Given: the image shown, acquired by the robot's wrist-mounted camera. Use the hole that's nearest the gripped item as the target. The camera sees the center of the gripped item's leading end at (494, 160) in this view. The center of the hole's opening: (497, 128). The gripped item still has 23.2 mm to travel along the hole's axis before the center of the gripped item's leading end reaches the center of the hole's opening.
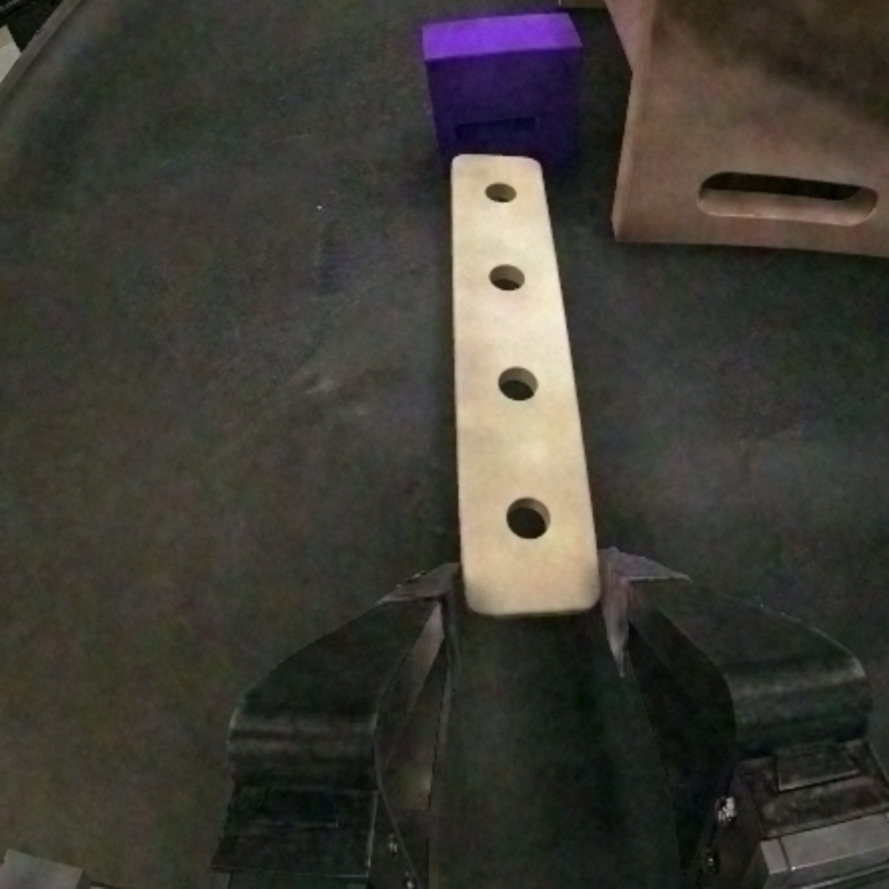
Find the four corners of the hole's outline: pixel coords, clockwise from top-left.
(454, 125), (539, 116), (538, 131), (456, 140)

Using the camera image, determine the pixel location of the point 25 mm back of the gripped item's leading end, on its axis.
(498, 206)

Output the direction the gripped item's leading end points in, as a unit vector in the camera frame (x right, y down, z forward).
[-0.07, -0.93, 0.35]

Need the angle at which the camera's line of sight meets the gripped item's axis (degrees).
37

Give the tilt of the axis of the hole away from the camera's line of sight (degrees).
37

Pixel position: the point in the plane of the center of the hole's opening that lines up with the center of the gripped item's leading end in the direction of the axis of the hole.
(487, 122)

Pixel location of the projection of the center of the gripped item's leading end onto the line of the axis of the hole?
(505, 166)

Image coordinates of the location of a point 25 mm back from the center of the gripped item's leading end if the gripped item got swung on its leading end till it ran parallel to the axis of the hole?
(503, 209)

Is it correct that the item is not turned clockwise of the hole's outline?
No

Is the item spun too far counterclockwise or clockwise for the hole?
Clockwise

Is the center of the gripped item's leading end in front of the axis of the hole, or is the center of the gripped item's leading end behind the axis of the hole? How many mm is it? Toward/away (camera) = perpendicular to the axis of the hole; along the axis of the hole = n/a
3 mm in front

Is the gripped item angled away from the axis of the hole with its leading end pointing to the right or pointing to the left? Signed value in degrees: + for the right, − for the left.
3

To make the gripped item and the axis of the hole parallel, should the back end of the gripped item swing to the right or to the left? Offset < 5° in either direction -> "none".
none

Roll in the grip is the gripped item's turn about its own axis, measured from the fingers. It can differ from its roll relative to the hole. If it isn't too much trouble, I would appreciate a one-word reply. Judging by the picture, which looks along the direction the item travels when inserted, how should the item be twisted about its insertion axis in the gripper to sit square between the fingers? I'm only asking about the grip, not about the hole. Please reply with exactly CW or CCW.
CCW

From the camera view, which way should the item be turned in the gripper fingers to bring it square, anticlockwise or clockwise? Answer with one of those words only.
anticlockwise

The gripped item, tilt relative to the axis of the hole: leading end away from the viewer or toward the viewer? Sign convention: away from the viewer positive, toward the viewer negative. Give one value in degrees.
3

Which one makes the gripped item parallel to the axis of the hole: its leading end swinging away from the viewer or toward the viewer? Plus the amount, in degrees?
3° toward

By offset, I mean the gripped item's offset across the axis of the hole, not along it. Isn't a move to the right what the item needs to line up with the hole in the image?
Yes

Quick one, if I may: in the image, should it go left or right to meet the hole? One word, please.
right
